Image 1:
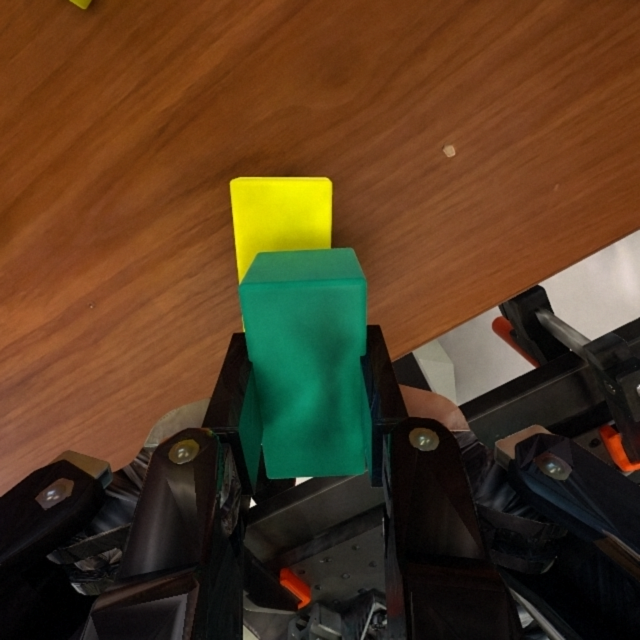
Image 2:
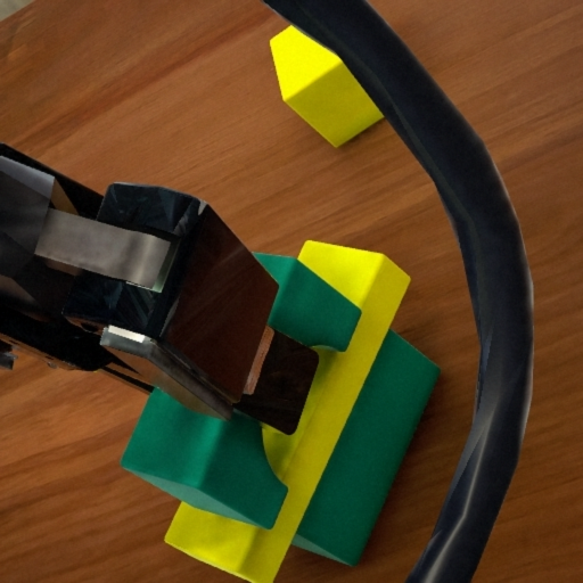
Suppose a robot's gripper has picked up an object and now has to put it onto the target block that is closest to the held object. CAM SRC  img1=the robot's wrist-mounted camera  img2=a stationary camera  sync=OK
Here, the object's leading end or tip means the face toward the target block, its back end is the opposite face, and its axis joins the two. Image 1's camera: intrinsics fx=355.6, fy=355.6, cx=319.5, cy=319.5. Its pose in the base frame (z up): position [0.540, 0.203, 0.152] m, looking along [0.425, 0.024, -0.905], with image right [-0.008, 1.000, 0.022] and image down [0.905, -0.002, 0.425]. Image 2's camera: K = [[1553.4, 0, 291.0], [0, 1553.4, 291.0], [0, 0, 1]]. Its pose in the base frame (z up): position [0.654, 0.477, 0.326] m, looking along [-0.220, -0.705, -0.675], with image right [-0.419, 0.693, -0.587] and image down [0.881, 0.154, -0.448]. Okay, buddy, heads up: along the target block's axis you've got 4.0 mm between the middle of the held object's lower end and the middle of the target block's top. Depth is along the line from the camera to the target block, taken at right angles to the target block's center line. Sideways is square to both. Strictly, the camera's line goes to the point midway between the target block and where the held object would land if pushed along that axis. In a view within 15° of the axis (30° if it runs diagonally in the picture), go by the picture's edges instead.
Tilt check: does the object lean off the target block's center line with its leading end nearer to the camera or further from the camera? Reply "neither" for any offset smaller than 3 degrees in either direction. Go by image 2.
neither
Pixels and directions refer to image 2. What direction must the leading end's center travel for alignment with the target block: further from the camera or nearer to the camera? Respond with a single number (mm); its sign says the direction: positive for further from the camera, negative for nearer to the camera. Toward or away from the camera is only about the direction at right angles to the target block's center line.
8.9
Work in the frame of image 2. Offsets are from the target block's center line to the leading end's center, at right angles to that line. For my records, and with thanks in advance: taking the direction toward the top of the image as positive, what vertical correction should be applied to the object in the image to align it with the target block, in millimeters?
+1.9 mm
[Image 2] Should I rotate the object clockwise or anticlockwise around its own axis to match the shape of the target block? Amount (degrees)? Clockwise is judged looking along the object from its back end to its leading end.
Clockwise, 3 degrees
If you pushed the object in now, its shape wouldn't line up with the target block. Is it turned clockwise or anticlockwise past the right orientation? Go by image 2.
It's turned anticlockwise past it.
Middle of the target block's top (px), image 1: (285, 323)
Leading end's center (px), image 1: (310, 339)
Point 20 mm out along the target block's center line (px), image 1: (281, 354)
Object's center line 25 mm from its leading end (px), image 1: (310, 383)
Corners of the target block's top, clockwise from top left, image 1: (227, 178), (333, 179), (327, 427), (251, 428)
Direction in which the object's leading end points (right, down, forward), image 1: [-0.02, -0.42, 0.91]
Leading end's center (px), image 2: (279, 410)
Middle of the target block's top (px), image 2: (272, 396)
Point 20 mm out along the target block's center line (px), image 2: (224, 364)
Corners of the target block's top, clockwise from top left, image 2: (304, 237), (385, 252), (236, 572), (159, 540)
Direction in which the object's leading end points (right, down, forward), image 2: [0.59, 0.45, 0.67]
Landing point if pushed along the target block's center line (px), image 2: (288, 416)
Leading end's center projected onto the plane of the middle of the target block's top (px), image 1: (310, 333)
